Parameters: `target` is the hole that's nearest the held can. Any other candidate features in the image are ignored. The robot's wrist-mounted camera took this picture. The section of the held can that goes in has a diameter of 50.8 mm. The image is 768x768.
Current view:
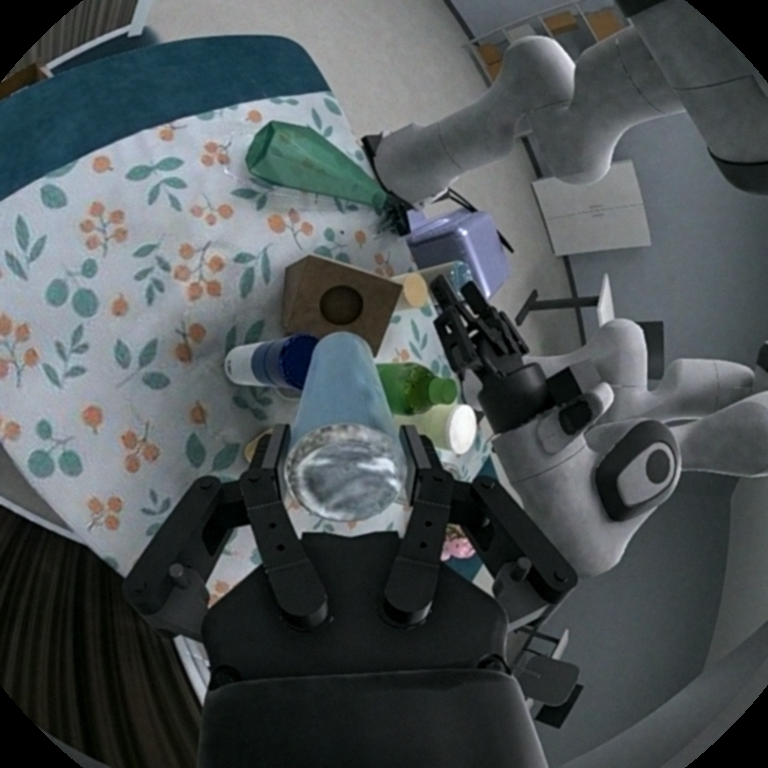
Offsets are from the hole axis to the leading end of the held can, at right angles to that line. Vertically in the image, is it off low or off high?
Low

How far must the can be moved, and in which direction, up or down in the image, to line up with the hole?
20.5 mm up

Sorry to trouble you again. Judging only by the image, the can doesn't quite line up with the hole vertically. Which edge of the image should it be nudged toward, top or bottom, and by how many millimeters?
Top, 20.5 mm
